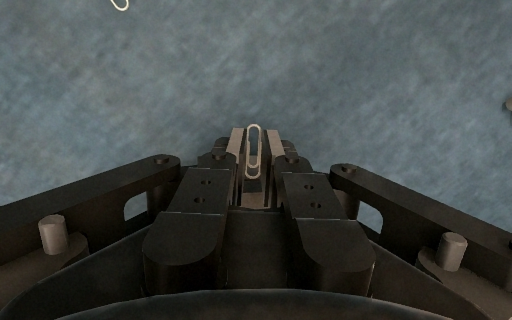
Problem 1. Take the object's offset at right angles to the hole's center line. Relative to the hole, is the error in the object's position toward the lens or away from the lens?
Toward the lens

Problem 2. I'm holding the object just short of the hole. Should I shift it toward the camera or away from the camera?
I should shift it away from the camera.
